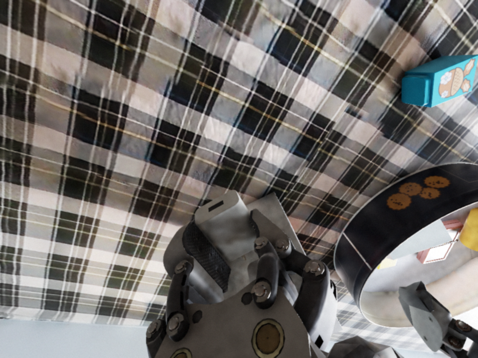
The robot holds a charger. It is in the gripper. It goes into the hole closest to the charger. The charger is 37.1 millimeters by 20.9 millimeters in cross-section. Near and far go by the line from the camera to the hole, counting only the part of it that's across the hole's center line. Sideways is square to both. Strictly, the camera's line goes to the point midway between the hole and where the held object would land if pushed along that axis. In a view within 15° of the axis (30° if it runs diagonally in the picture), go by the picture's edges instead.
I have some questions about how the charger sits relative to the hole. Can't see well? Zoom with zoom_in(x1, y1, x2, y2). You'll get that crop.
zoom_in(200, 200, 330, 330)
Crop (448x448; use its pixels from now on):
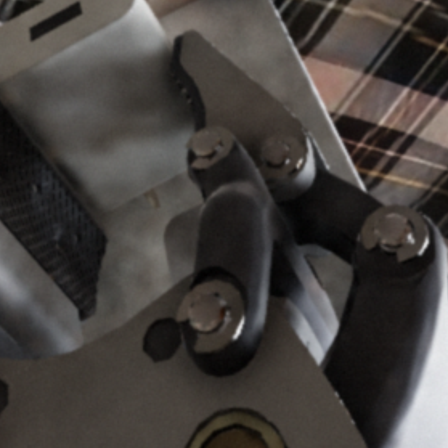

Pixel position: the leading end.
(177, 190)

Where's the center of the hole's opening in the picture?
(238, 229)

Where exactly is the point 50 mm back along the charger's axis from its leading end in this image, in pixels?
(85, 63)

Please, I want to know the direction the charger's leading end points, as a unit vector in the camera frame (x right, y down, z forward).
[0.45, 0.76, 0.47]

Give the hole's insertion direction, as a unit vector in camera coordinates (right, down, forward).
[0.46, 0.75, 0.48]

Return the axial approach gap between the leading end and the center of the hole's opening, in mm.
3.1 mm

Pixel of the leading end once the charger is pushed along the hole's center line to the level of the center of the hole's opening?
(182, 197)

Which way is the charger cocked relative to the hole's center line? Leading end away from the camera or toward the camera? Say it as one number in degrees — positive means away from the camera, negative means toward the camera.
-0.2

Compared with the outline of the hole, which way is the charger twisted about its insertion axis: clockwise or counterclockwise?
It's twisted counterclockwise.

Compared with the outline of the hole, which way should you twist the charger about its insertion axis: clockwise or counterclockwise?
Twist it clockwise.

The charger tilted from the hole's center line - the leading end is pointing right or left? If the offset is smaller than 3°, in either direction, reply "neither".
neither

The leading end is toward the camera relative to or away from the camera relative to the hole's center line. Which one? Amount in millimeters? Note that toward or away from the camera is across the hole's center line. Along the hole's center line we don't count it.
Away, 18.6 mm

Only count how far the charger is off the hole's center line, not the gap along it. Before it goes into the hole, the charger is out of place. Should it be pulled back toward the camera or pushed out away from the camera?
Pulled back

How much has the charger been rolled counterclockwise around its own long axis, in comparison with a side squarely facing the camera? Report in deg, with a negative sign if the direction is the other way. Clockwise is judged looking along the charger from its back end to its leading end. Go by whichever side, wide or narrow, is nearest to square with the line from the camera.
-14.1

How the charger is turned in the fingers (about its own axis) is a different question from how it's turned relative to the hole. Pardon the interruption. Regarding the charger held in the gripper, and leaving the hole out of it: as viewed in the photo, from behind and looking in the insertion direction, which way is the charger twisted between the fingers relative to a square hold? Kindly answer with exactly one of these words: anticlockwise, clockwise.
anticlockwise

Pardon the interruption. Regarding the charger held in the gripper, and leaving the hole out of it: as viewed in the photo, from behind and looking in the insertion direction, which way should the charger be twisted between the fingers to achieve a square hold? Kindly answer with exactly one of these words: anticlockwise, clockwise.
clockwise
